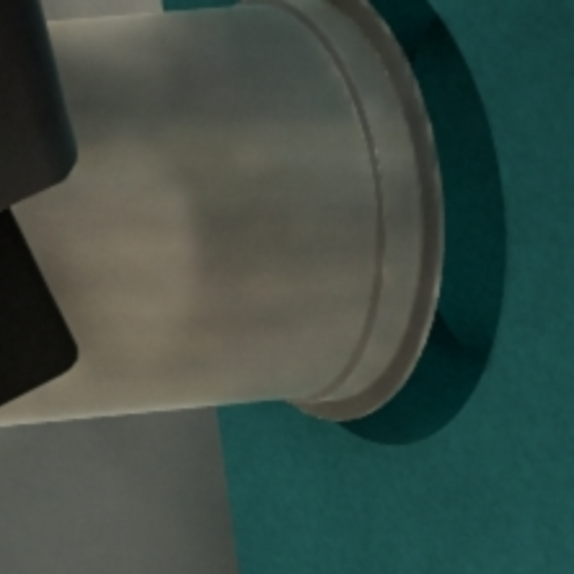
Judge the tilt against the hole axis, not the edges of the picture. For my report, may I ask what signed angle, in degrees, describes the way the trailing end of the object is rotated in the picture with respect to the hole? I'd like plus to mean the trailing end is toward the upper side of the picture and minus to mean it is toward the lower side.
+2°
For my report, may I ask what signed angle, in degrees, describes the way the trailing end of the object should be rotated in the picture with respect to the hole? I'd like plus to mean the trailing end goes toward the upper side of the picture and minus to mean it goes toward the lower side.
-2°
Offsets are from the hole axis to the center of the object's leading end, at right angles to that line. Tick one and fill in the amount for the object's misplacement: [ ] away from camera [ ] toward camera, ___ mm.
Away from camera, 6.6 mm
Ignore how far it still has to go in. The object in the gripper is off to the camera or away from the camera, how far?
Away from the camera, 6.6 mm.
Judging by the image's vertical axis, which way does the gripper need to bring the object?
Down
